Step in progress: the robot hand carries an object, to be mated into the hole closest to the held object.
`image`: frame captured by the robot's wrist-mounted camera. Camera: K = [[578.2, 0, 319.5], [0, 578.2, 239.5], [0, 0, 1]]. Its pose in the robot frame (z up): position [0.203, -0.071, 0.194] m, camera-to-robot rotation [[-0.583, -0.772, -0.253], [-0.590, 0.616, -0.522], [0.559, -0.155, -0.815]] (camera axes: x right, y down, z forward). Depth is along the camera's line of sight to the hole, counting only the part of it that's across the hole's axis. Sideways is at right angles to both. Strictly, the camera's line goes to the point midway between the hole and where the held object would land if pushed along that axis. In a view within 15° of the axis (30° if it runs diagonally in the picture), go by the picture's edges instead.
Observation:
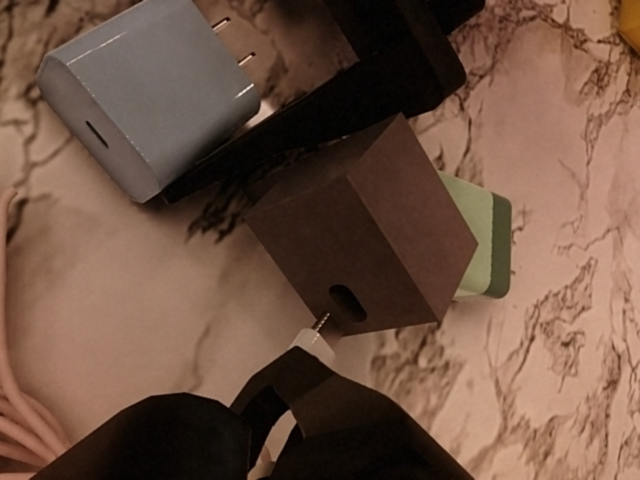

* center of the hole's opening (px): (347,303)
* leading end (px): (333,322)
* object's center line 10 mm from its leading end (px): (313,352)
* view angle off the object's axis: 58°
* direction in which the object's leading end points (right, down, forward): [0.50, -0.62, 0.61]
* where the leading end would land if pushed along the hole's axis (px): (336,319)
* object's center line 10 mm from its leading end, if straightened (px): (314,351)

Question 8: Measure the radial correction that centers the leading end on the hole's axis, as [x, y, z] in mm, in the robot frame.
[3.3, -1.4, 6.7]

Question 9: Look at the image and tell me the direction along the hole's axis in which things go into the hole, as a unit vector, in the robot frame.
[0.00, -0.98, -0.20]

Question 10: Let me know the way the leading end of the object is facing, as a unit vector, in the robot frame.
[0.03, -0.99, -0.12]

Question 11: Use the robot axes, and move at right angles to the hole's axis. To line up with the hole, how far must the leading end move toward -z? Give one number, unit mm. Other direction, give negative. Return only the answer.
-6.7

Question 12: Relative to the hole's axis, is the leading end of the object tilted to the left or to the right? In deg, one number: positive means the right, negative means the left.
1

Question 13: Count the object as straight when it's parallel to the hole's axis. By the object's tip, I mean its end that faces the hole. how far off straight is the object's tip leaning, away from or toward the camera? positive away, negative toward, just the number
-5°

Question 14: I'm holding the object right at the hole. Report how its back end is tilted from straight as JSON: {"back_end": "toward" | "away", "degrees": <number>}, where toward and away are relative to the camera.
{"back_end": "away", "degrees": 5}

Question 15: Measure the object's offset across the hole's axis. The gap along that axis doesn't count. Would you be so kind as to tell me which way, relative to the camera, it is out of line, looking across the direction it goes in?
Away from the camera

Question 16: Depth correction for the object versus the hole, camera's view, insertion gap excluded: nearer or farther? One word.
nearer
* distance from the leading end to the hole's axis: 7.6 mm
